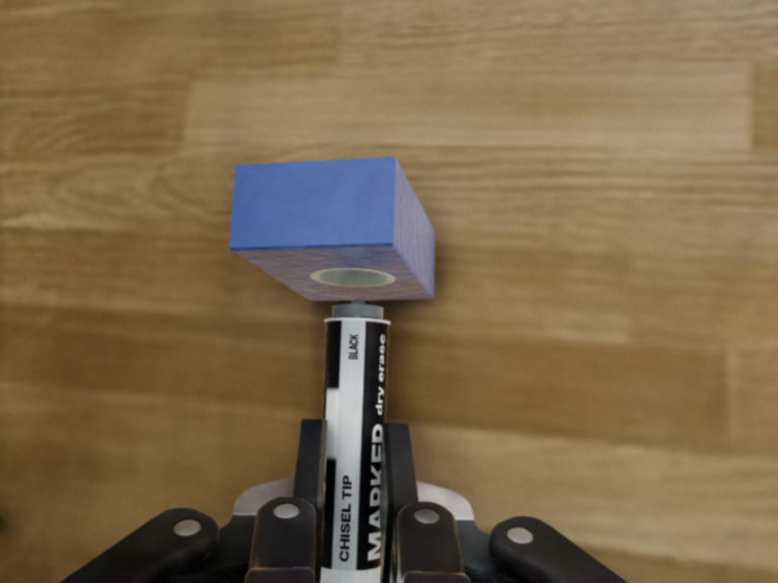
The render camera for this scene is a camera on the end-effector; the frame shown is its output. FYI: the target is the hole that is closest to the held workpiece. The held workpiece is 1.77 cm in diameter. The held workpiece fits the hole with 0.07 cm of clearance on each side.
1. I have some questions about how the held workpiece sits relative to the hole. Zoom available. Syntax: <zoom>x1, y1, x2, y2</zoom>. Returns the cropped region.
<zoom>240, 220, 570, 550</zoom>
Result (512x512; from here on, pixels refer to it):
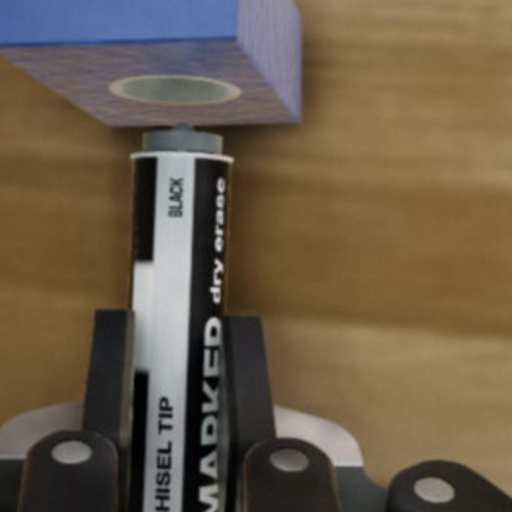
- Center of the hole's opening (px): (175, 90)
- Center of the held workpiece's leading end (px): (183, 121)
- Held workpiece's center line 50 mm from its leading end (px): (171, 415)
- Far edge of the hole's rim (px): (174, 102)
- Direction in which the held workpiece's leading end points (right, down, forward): [0.03, -0.99, 0.14]
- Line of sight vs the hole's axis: 77°
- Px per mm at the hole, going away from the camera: 1.3
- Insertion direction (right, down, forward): [0.03, -0.98, 0.20]
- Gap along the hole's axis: 4 mm
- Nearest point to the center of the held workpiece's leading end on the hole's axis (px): (174, 113)
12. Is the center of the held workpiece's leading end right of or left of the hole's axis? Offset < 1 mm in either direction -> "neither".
Right
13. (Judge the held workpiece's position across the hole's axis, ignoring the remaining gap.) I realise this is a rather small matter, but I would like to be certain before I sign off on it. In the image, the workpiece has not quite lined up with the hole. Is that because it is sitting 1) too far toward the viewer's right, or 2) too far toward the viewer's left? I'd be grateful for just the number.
1
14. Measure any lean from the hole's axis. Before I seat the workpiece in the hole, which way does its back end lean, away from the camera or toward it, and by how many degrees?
Away from the camera, by 4 degrees.
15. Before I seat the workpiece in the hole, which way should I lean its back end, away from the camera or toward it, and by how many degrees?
Toward the camera, by 4 degrees.
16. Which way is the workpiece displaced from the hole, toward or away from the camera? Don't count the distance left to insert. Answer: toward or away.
away
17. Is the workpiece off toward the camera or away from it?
away
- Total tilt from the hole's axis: 4°
